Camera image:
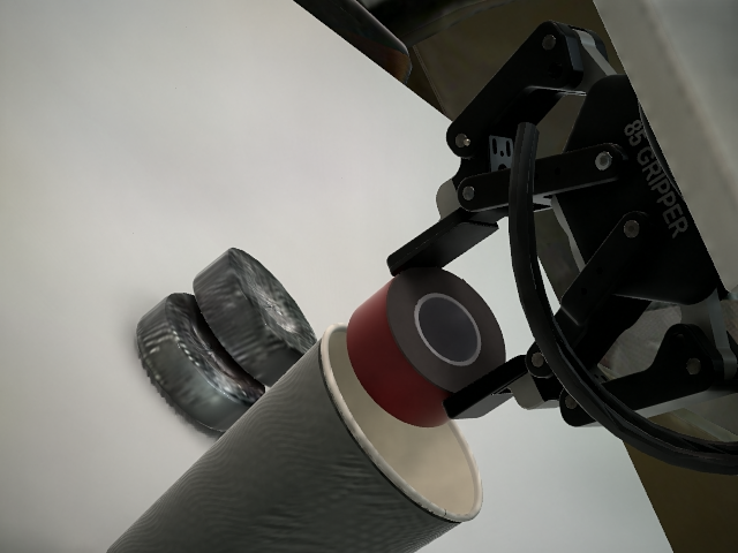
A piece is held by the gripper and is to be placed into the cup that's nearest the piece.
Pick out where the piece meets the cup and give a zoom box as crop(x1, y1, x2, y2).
crop(90, 103, 540, 553)
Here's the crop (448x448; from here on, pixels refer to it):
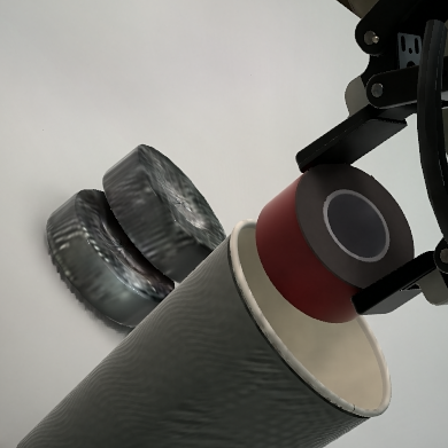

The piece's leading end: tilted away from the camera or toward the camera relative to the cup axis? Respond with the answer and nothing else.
Away

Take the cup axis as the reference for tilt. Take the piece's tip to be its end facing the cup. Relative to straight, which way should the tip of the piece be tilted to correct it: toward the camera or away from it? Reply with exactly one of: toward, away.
toward

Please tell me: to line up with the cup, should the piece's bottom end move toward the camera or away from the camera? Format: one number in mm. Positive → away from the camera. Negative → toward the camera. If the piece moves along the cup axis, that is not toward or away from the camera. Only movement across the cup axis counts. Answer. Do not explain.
7

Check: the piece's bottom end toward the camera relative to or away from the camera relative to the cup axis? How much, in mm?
Toward, 7 mm

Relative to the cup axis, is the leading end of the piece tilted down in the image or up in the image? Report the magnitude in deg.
Up, 1°

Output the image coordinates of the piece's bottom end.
(315, 257)

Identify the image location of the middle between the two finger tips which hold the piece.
(332, 239)

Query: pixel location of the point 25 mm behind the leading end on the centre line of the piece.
(356, 225)

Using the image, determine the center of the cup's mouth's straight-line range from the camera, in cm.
83.8 cm

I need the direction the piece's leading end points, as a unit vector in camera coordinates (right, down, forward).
[-0.57, 0.48, 0.66]

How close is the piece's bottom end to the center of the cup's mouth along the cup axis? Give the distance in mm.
18 mm

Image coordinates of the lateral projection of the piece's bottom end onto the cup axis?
(348, 288)

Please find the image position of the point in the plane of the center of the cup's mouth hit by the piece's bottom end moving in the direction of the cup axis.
(279, 286)

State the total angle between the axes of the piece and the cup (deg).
23°
